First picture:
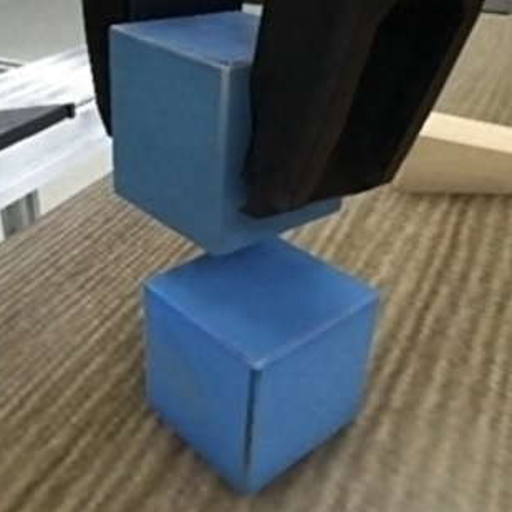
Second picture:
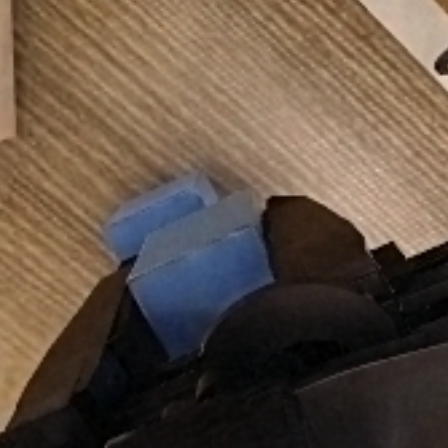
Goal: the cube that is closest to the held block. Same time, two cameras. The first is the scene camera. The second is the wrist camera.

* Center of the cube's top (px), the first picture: [259, 285]
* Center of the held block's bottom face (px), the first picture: [225, 202]
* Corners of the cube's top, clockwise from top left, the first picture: [135, 279], [261, 225], [386, 291], [256, 369]
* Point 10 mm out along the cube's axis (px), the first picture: [263, 234]
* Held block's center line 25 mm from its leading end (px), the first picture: [235, 61]
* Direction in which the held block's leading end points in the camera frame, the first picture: [-0.04, 0.86, 0.50]
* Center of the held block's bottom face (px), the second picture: [222, 259]
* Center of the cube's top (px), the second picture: [173, 256]
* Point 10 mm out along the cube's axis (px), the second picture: [169, 269]
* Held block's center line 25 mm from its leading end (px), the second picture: [220, 302]
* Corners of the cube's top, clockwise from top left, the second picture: [98, 230], [196, 183], [246, 280], [152, 323]
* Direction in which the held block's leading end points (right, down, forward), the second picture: [-0.04, -0.31, 0.95]
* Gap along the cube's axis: 9.3 mm
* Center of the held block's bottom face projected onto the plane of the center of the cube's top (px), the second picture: [223, 247]
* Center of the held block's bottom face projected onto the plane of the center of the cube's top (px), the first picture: [223, 246]

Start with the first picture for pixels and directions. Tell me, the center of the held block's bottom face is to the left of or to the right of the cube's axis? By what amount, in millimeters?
Left, 6.7 mm

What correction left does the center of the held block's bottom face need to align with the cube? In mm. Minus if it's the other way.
-6.7

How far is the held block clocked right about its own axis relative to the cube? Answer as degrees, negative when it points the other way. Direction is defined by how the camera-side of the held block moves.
0

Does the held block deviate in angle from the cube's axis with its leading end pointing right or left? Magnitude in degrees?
Left, 1 degree

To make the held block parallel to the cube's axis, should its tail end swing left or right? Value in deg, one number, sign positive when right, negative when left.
-1

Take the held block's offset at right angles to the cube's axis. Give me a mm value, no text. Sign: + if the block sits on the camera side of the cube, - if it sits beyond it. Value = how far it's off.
-12.2

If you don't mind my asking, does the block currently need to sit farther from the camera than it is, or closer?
closer

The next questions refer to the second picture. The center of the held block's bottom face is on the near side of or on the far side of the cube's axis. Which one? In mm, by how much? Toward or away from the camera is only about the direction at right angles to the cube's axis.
Near side, 5.4 mm

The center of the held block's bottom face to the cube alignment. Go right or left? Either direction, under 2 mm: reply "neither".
Left
